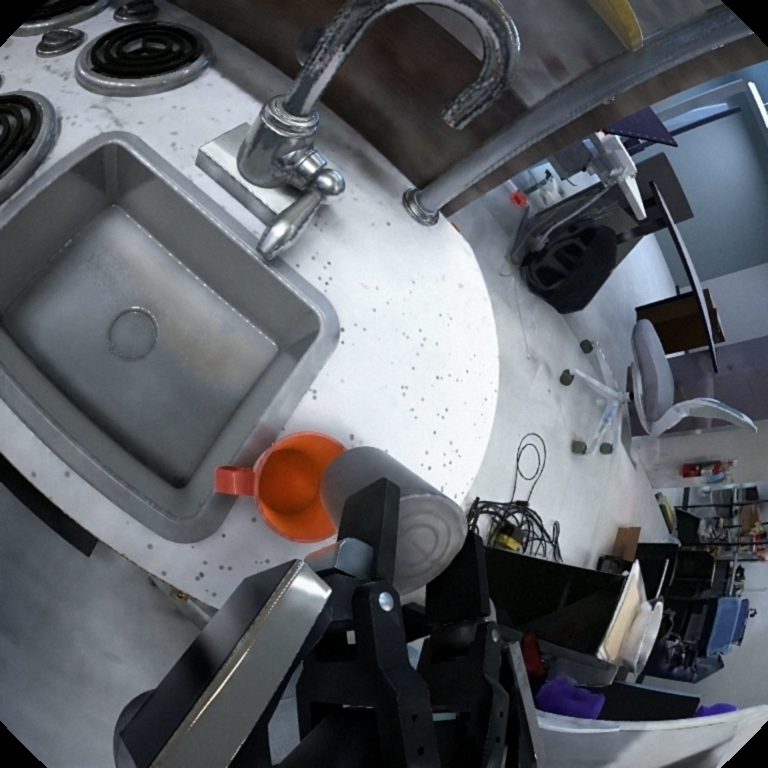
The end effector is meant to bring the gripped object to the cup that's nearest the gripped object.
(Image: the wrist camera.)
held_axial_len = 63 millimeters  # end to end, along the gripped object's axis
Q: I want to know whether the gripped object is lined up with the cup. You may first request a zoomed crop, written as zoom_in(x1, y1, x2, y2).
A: zoom_in(190, 310, 550, 670)
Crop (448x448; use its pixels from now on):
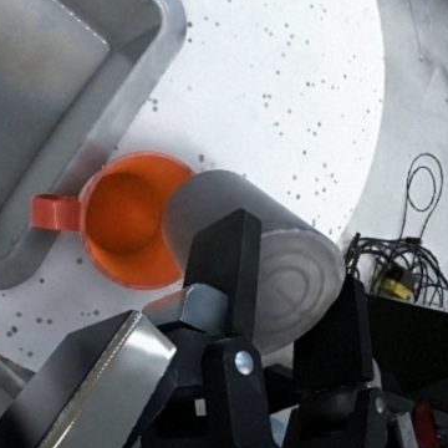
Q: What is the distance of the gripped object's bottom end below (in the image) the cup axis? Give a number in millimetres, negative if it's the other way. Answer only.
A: -6.5
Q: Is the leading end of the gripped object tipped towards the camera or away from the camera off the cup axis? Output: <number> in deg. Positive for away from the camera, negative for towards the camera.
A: +6
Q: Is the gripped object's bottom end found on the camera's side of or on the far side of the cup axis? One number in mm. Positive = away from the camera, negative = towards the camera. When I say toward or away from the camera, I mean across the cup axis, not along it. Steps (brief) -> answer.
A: Leading end at [213, 219], cup at [150, 221]
Gap along the axis ≈ 13.8 mm
Pushed straight in, it lands at [197, 217]
Its miss has a component of 44.9 px away from the camera
Scale that way ≈ 2.17 px/mm
Offset = 44.9 / 2.17 = 20.7 mm
Final answer: +20.7
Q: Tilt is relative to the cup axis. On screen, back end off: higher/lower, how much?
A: Lower, 18°
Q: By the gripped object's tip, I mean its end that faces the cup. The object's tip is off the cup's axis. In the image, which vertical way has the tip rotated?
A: Up
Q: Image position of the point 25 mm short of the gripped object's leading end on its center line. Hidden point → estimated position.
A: [235, 245]
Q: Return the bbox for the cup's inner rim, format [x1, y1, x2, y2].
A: [85, 156, 207, 285]
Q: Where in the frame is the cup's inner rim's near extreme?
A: [87, 206]
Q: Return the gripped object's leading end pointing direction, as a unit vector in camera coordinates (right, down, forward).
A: [-0.38, -0.11, 0.92]
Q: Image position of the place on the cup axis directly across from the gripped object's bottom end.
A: [163, 225]
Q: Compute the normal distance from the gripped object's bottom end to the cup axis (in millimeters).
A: 21.7
